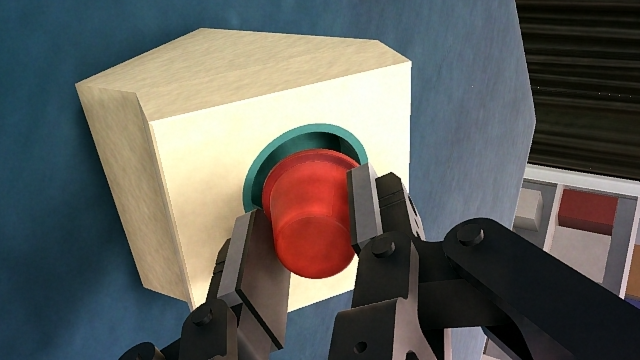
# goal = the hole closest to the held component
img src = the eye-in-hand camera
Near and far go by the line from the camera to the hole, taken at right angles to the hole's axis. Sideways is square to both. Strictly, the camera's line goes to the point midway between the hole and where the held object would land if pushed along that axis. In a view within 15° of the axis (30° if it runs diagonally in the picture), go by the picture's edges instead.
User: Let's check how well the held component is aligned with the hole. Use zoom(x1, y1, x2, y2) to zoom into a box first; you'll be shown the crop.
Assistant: zoom(160, 10, 420, 270)
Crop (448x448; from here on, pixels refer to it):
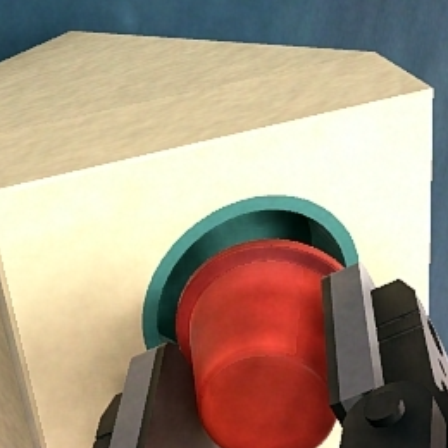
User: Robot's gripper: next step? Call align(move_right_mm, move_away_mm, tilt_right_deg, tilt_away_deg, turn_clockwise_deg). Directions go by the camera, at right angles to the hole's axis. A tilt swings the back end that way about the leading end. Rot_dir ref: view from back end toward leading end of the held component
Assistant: align(-0.1, 0.6, 20, 14, 0)
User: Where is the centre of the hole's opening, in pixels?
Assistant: (255, 303)
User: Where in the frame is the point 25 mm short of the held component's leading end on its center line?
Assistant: (268, 407)
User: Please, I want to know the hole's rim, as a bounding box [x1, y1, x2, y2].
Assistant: [157, 209, 347, 389]
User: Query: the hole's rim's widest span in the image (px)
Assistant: 205 px
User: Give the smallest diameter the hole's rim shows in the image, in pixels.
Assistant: 161 px
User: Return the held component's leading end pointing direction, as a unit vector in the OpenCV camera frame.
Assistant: [0.02, -0.50, 0.87]
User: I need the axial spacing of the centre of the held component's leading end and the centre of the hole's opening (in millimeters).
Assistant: 8.2 mm
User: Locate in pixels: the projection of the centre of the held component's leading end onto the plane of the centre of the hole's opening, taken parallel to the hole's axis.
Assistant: (254, 300)
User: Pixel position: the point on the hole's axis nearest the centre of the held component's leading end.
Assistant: (273, 325)
